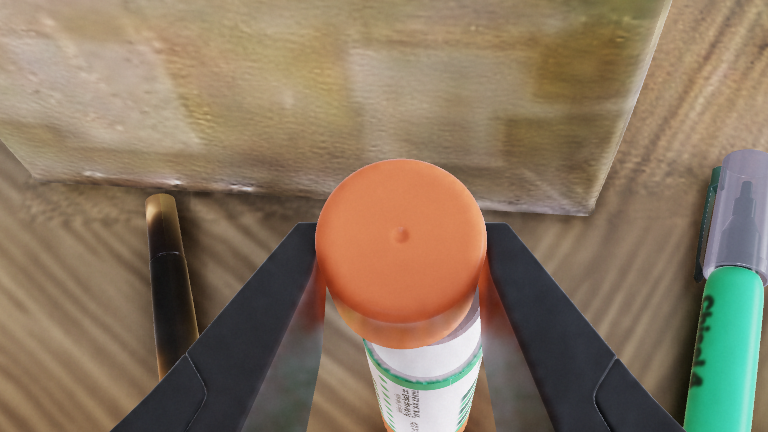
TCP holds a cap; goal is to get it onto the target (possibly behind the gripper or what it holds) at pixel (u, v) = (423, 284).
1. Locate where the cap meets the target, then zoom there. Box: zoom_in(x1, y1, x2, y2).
zoom_in(250, 132, 550, 432)
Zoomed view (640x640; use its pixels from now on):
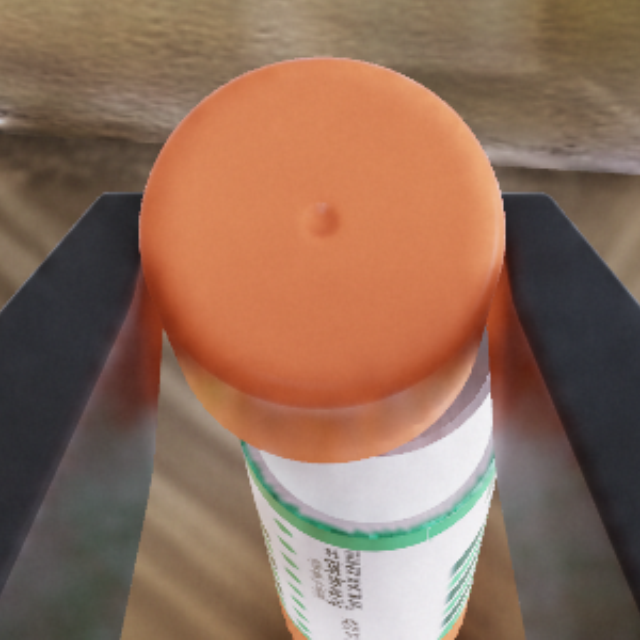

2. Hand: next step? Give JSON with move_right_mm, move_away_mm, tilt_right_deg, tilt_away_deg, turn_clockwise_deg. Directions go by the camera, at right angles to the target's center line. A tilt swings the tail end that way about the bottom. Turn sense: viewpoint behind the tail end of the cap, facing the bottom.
{"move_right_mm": 3.6, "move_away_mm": -0.5, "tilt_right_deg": -1, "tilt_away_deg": 8, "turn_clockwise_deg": 0}
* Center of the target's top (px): (370, 325)
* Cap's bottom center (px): (326, 307)
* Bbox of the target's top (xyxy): [233, 203, 507, 458]
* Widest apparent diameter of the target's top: 274 px
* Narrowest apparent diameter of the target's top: 253 px
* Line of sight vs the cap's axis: 15.1 deg
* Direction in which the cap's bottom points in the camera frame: [0.04, 0.34, 0.94]
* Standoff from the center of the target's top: 3.0 mm
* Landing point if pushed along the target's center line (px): (327, 321)
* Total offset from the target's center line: 3.6 mm
